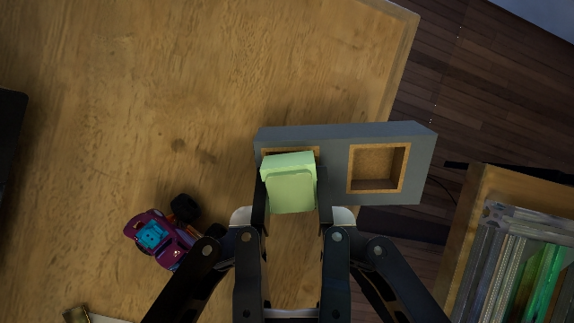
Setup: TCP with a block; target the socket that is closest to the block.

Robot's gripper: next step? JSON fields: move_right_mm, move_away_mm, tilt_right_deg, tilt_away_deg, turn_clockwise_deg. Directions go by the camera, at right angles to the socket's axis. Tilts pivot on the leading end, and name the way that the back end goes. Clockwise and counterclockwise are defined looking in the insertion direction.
{"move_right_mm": -0.3, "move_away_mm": 0.2, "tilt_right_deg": 0, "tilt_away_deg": 0, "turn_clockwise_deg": 5}
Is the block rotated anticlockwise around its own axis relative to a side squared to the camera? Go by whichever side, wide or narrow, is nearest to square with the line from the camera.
Yes
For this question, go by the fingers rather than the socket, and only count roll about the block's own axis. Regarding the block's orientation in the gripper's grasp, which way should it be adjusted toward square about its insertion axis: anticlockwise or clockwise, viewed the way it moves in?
Clockwise
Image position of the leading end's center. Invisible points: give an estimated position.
(291, 174)
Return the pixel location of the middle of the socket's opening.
(291, 172)
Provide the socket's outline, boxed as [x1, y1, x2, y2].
[265, 150, 315, 192]
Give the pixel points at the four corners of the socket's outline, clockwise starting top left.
(265, 151), (315, 150), (315, 191), (269, 192)
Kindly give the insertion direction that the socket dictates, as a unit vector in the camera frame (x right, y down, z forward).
[0.03, -0.45, 0.89]
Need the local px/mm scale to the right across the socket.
1.5
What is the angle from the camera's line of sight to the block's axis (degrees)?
30°
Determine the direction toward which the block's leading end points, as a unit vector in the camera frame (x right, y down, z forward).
[0.04, -0.44, 0.90]
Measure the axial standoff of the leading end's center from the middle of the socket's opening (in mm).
2.8 mm
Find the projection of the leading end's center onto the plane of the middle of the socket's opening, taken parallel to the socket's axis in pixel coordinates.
(291, 172)
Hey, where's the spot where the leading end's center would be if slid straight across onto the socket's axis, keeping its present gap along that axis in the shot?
(291, 174)
